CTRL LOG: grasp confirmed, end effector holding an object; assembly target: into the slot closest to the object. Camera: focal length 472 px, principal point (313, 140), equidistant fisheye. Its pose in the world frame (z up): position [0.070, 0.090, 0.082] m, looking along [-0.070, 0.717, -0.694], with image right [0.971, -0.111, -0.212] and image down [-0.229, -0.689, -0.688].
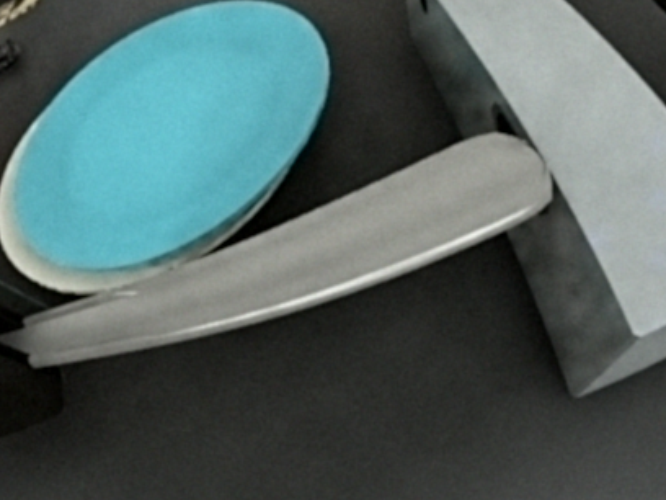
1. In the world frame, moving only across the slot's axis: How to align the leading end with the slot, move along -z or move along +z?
-z

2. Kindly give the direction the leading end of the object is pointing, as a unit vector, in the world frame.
[0.97, 0.24, -0.04]

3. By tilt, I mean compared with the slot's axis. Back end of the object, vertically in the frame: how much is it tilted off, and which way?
9.2°, down

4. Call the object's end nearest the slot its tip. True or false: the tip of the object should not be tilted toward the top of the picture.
True

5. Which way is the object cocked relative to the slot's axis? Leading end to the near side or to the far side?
far side

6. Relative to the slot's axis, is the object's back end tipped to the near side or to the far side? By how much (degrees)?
10.1° to the near side

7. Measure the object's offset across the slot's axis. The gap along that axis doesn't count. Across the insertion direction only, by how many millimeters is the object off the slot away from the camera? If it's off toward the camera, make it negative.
-13 mm

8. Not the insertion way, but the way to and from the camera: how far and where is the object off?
13 mm too close to the camera

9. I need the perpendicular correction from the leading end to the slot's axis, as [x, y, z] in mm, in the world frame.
[-0.1, 8.5, -9.6]

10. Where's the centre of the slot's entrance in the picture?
(518, 155)

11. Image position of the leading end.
(536, 156)

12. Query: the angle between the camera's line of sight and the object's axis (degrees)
58.3

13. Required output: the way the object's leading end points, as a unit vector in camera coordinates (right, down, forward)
[0.92, -0.36, 0.13]

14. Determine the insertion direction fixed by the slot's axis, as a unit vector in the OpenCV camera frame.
[0.97, -0.24, -0.06]

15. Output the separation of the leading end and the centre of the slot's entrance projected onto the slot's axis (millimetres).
2

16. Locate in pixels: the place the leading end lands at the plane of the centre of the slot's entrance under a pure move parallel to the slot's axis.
(548, 153)

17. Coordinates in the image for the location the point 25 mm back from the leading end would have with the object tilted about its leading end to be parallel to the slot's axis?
(369, 200)

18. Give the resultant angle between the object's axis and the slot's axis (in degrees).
13.7
